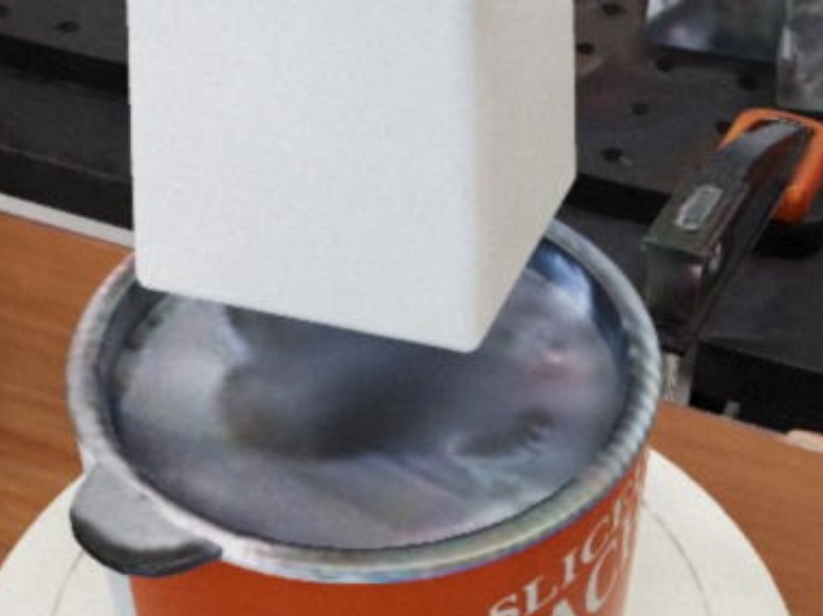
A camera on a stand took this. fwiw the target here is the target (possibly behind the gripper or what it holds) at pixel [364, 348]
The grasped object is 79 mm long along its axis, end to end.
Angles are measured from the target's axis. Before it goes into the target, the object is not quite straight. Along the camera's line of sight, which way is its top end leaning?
Away from the camera
